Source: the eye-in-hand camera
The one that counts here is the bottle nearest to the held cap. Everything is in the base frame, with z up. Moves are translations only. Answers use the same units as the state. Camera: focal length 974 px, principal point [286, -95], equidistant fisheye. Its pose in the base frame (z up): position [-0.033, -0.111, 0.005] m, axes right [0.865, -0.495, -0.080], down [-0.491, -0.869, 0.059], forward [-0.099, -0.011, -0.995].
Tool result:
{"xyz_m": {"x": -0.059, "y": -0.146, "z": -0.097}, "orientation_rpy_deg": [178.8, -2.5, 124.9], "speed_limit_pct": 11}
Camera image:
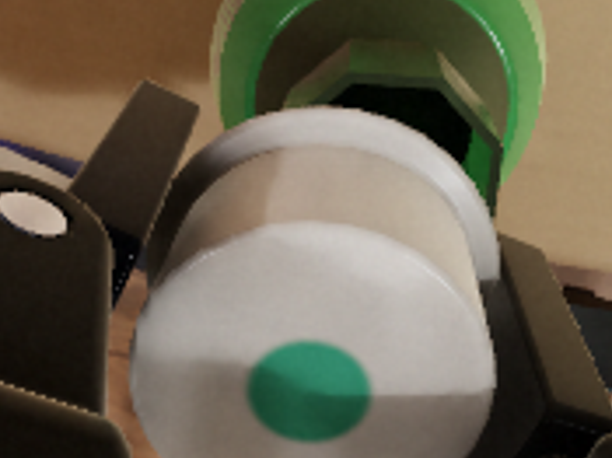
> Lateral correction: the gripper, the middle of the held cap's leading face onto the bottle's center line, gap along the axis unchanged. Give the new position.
{"x": -0.051, "y": -0.147, "z": -0.097}
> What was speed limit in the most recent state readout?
11%
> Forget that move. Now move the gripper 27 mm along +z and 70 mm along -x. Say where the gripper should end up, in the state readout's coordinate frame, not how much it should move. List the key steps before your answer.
Now at {"x": -0.059, "y": -0.146, "z": -0.097}
Move by {"x": -0.070, "y": 0.000, "z": 0.027}
x: -0.059 - 0.070 = -0.129
y: -0.146 + 0.000 = -0.146
z: -0.097 + 0.027 = -0.070
Answer: {"x": -0.129, "y": -0.146, "z": -0.070}
